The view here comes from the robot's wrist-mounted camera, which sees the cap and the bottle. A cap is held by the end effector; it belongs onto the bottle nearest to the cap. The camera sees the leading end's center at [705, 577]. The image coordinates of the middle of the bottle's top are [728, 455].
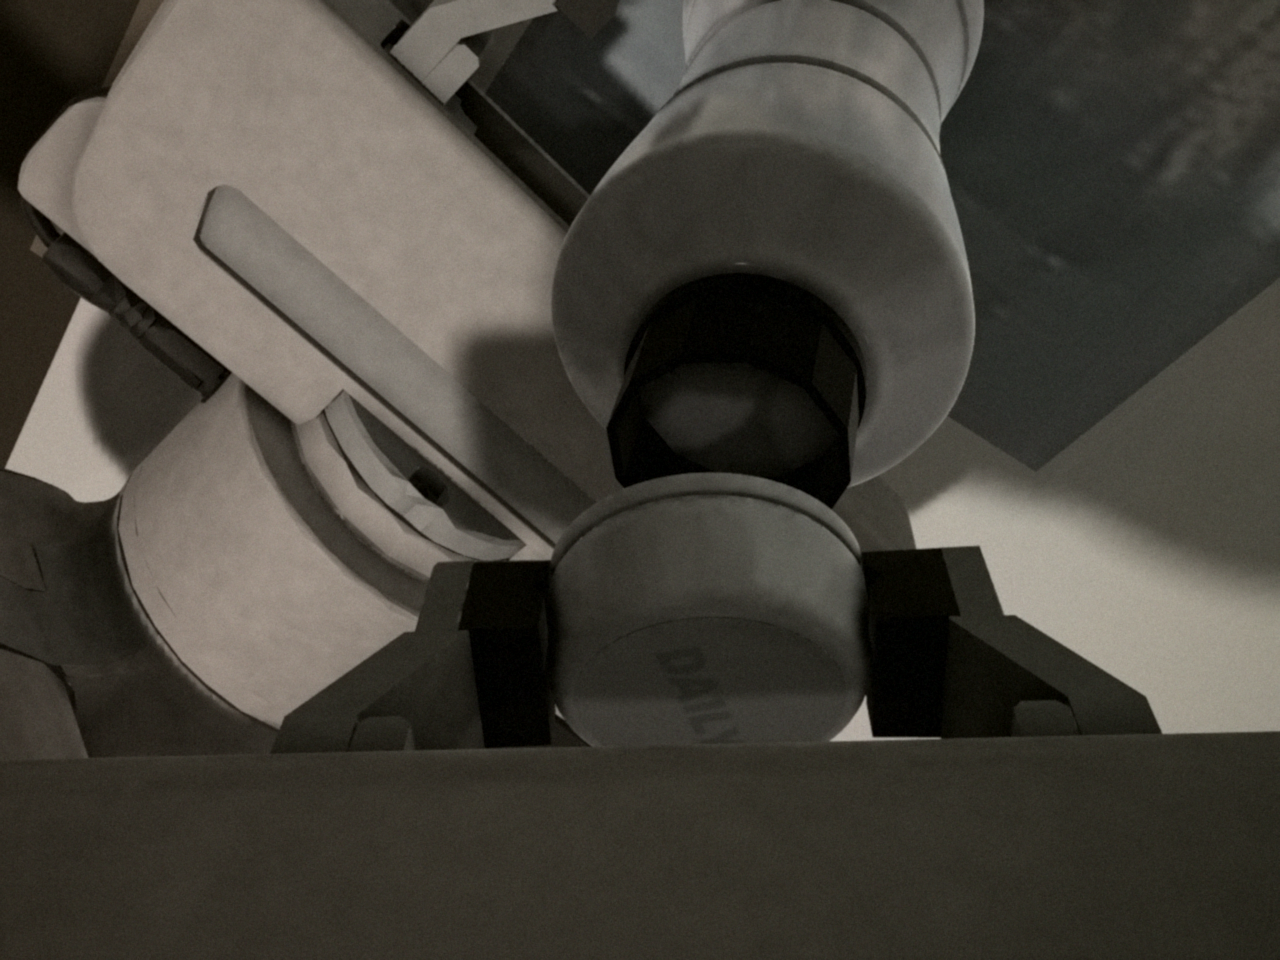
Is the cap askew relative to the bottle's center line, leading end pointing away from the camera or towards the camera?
Towards

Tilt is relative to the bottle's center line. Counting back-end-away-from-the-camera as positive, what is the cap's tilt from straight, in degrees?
6 degrees

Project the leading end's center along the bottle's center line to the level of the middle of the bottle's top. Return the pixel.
[730, 470]

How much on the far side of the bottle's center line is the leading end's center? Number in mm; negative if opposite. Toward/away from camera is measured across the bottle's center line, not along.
3

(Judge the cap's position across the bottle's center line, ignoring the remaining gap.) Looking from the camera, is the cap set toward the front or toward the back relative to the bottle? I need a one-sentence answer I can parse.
It is set toward the back.

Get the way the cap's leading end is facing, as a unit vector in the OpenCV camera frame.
[0.00, -0.73, 0.68]

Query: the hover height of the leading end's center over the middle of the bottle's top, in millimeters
22 mm

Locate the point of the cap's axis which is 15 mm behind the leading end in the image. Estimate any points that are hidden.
[708, 673]
